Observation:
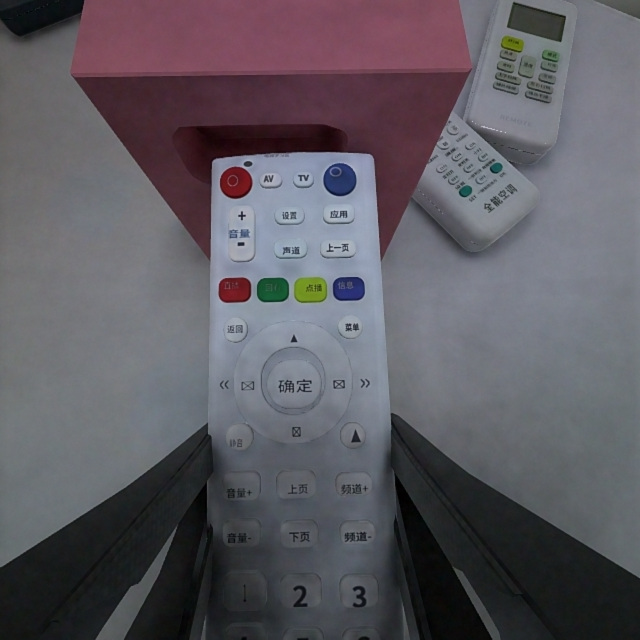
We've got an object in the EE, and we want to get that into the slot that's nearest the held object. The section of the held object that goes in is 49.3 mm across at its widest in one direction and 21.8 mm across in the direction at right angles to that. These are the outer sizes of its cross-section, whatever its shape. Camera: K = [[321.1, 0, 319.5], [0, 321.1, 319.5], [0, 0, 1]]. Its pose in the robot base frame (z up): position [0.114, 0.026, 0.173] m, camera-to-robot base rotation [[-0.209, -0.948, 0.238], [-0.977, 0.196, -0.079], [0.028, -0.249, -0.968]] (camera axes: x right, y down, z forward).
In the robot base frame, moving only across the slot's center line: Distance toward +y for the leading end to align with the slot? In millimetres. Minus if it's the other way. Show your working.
Move to the right ≈ -9.6 mm, along [-0.17, -0.98, -0.09]
Move further from the camera ≈ 0.6 mm, along [0.02, 0.09, -1.00]
y: -9.6 × -0.98 + 0.6 × 0.09 = 9.5 mm
=> 9.5

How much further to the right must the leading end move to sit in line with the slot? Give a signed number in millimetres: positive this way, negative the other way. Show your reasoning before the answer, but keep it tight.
Leading end at (294, 166), slot at (264, 157)
Gap along the axis ≈ 3.1 mm
Pushed straight in, it lands at (293, 157)
Its miss has a component of 29.9 px to the right
Scale that way ≈ 3.11 px/mm
Offset = 29.9 / 3.11 = 9.6 mm
=> -9.6

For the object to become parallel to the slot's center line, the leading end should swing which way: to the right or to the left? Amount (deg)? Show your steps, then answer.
Leading end at (294, 166)
50 mm back along its center line: (298, 319)
If it were straight, that would be at (297, 315)
The difference has a component of 2.0 px to the right
At about 3.42 px/mm, that's 2.0 / 3.42 = 0.6 mm
Its rear end leans asin(0.6 / 50) = 1° that way, so its leading end points to the left
=> 1 degree right

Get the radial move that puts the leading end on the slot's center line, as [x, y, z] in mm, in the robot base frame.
[1.7, 9.5, 0.2]

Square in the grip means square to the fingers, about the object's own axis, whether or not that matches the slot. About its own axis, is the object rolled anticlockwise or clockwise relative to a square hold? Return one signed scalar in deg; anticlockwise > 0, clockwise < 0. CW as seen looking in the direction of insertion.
2

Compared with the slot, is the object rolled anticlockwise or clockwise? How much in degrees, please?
1 degree anticlockwise

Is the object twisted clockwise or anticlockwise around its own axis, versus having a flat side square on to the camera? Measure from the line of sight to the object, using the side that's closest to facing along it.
Anticlockwise

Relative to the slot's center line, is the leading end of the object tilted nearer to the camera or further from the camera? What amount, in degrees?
6 degrees nearer

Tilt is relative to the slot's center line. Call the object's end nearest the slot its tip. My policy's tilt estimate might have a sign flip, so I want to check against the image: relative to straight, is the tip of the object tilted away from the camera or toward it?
The tip is tilted toward the camera.

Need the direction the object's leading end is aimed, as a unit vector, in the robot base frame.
[0.98, -0.17, 0.11]
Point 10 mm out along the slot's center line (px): (263, 184)
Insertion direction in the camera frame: [-0.04, -0.97, 0.25]
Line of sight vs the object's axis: 56 degrees
